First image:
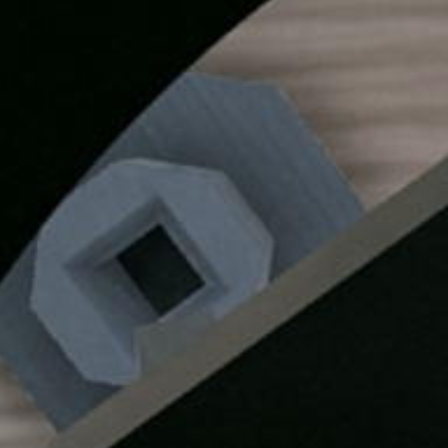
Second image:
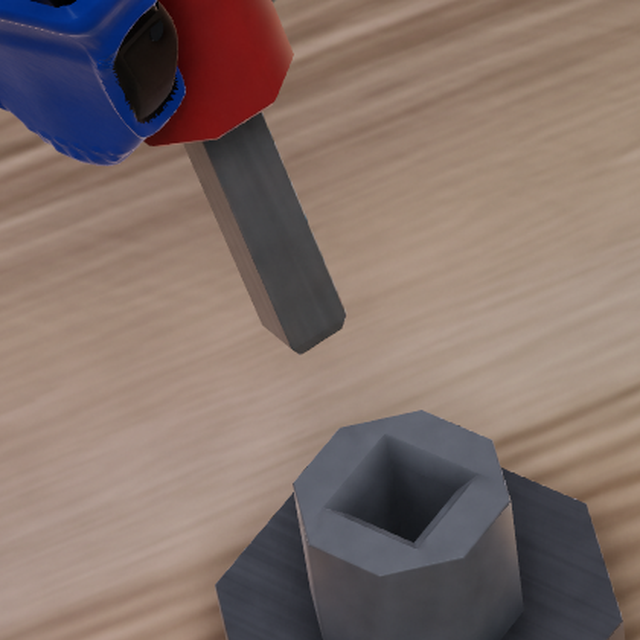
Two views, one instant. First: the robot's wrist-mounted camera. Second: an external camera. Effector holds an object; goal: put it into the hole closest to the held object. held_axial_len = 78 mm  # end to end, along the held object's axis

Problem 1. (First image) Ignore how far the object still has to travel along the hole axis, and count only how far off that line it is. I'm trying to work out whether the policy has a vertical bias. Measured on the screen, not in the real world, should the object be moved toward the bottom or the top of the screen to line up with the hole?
Top
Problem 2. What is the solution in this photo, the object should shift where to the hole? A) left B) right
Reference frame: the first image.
A
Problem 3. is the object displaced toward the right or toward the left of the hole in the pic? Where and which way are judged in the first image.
toward the right
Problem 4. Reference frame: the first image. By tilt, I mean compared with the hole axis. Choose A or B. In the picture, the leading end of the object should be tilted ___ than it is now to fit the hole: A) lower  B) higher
A
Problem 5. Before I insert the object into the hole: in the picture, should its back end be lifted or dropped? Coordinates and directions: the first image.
Lifted
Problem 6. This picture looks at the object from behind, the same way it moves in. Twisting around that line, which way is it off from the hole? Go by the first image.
Clockwise.
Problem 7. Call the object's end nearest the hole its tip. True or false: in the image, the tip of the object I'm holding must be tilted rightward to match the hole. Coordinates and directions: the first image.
True
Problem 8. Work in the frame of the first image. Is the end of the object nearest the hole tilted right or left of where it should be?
left
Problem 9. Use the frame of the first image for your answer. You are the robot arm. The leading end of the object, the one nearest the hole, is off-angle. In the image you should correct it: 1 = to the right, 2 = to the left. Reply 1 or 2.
1
